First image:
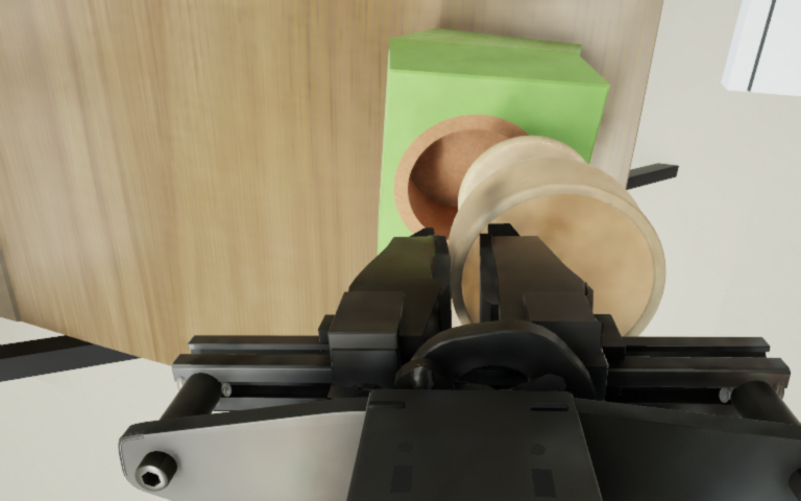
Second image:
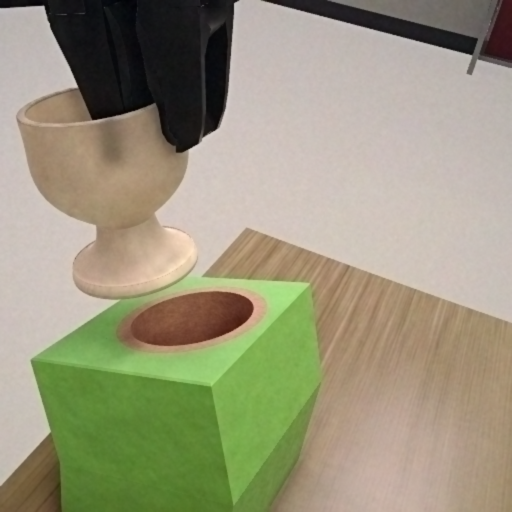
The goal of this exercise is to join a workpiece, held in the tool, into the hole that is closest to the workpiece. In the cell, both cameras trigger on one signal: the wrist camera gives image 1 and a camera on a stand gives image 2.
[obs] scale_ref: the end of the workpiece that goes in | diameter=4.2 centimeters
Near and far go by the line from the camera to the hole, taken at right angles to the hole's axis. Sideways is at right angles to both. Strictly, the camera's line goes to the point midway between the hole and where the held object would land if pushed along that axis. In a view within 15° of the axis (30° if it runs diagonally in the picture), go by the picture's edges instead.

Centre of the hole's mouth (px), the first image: (470, 188)
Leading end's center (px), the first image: (526, 202)
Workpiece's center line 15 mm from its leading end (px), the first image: (532, 219)
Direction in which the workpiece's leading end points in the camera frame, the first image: [0.08, -0.40, 0.91]
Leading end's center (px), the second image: (136, 265)
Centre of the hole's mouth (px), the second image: (192, 316)
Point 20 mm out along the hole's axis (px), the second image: (182, 262)
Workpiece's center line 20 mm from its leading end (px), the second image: (124, 211)
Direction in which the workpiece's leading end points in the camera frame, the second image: [0.11, 0.86, 0.49]
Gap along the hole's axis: 21 mm
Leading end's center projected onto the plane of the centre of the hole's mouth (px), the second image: (148, 321)
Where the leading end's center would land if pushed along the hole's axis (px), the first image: (514, 173)

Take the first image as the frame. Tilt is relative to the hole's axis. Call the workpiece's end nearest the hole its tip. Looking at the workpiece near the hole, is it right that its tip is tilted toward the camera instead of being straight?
No

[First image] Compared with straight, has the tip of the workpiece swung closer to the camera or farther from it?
farther

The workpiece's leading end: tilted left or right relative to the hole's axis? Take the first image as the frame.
Right

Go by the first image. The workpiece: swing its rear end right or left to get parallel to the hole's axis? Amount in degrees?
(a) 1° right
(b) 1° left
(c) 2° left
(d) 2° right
d
